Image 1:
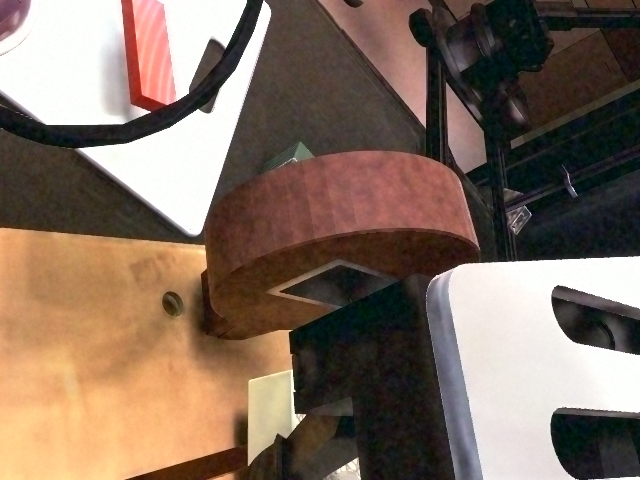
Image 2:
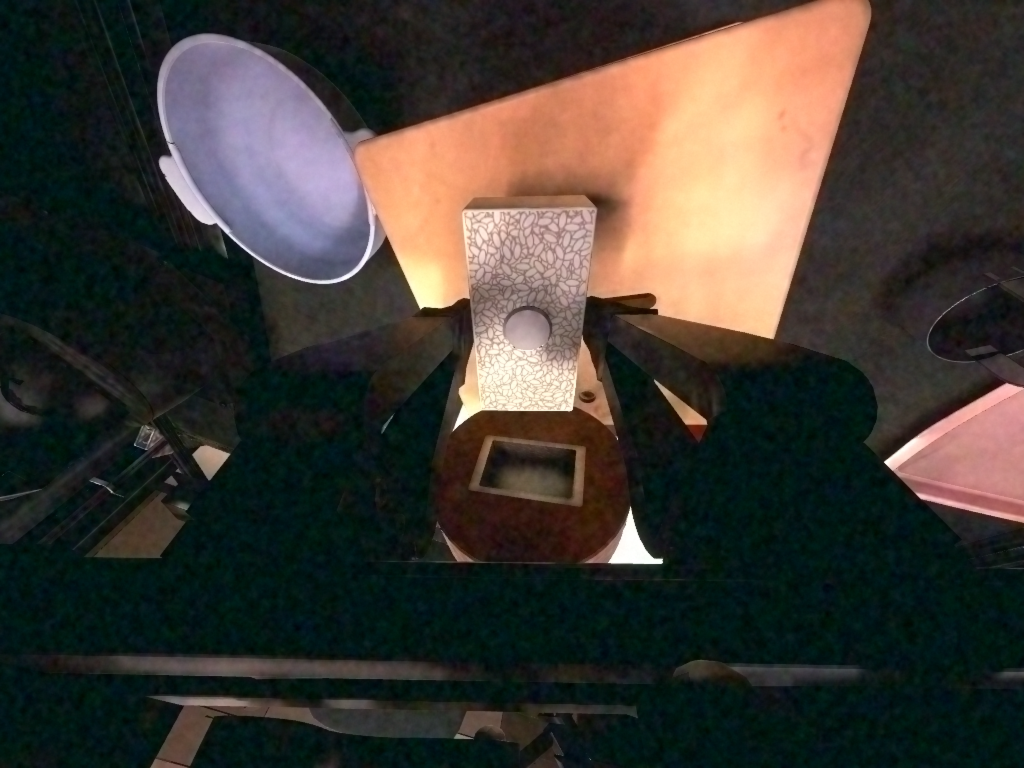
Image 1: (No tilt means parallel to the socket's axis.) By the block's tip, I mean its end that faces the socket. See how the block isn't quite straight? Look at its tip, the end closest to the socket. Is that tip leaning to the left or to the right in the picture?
Right

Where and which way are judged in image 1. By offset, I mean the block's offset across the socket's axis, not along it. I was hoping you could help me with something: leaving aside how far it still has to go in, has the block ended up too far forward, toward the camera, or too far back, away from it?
back

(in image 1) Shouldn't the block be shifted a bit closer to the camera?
Yes

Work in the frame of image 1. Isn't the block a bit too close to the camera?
No

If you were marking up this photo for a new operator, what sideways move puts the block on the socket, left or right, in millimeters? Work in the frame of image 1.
Right, 14.0 mm

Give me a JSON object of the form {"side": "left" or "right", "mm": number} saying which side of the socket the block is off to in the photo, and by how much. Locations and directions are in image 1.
{"side": "left", "mm": 14.0}

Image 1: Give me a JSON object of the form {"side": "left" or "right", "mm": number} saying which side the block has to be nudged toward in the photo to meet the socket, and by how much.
{"side": "right", "mm": 14.0}

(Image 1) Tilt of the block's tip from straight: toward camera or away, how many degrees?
Toward, 2°

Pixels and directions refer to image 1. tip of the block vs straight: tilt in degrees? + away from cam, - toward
-2°
